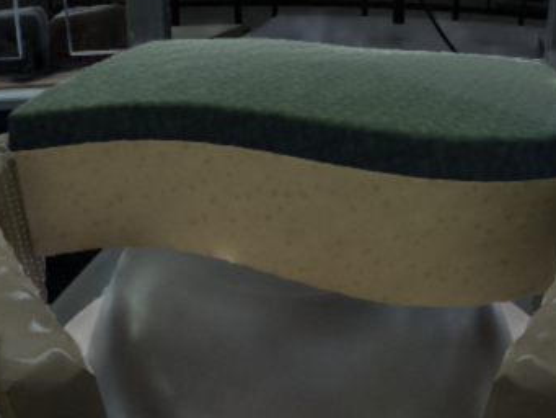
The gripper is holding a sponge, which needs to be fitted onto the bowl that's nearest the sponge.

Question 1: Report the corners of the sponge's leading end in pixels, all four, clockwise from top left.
(7, 257), (167, 140), (518, 169), (544, 329)

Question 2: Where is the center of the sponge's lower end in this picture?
(298, 205)

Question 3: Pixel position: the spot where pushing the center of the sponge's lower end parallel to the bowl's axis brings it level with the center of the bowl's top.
(299, 235)

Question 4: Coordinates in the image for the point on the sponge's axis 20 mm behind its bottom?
(298, 117)

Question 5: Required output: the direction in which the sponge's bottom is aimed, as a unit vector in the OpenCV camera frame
[-0.01, 0.90, 0.44]

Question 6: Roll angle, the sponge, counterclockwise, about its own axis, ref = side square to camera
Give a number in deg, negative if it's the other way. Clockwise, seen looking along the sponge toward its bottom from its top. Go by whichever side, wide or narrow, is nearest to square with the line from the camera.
-15

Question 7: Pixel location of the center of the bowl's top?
(297, 224)

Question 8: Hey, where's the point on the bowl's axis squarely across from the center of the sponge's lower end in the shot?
(297, 195)

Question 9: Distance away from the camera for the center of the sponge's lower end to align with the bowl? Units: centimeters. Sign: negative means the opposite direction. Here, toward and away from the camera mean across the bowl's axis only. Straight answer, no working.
0.56

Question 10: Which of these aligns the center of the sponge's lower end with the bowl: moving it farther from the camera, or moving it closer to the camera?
farther

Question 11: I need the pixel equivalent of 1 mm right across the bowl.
4.3

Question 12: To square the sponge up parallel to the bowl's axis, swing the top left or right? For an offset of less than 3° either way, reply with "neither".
neither
